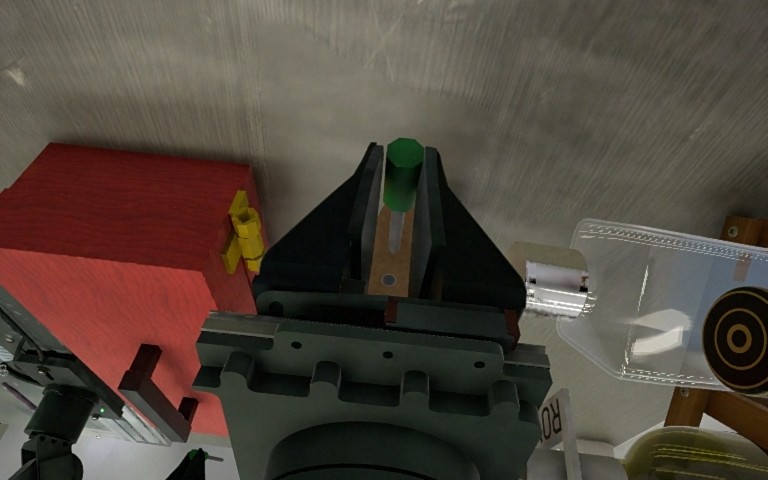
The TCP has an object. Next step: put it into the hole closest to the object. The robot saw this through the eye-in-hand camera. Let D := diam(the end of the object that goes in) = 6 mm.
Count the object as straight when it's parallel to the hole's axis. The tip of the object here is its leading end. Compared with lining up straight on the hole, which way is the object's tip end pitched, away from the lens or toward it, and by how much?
Away from the lens, 10°

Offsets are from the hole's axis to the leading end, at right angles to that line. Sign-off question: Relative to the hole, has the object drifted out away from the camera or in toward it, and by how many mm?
Out away from the camera, 7 mm

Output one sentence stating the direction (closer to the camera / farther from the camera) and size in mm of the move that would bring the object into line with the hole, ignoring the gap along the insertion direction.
Move it 7 mm closer to the camera.
